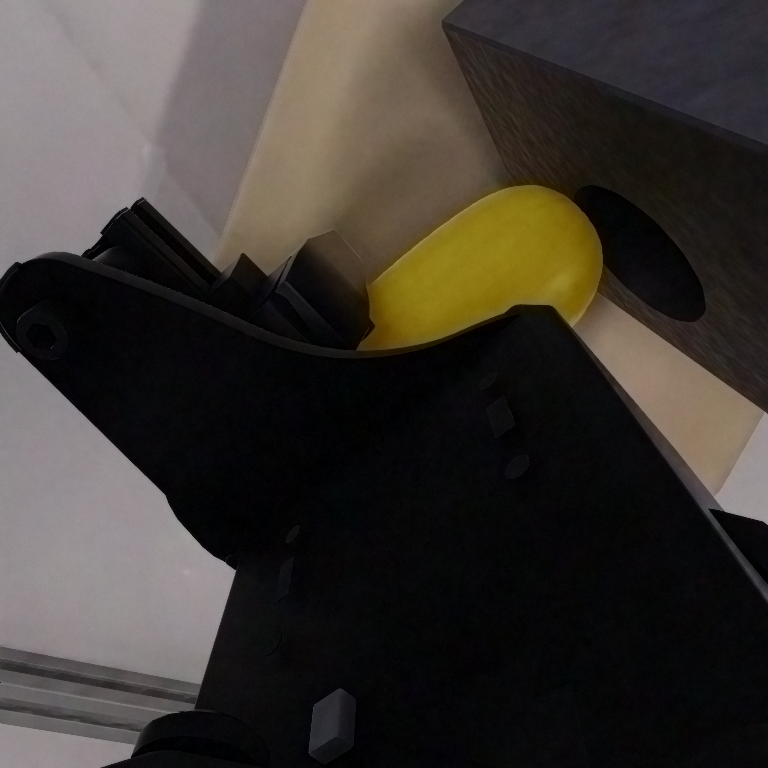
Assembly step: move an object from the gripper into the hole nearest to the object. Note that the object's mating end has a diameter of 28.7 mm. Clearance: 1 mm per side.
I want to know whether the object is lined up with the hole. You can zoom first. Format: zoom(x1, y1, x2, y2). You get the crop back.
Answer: zoom(358, 0, 768, 410)
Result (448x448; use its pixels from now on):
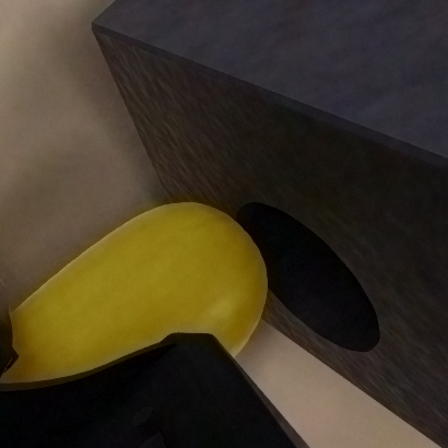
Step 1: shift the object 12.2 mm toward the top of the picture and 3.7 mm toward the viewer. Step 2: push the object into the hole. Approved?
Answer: Not yet. That move goes the wrong way. Swing the object's back end 3.7° toward the viewer, pivoting on its leading end. Move the object 12.2 mm toward the bottom of the picture and 3.7 mm toward the viewer. Then push it straight in.
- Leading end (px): x=241, y=233
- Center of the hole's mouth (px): x=302, y=279
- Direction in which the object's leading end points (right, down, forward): [0.74, -0.66, -0.12]
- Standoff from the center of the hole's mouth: 1.1 mm
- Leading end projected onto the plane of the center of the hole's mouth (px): x=246, y=229
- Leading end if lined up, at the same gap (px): x=297, y=283
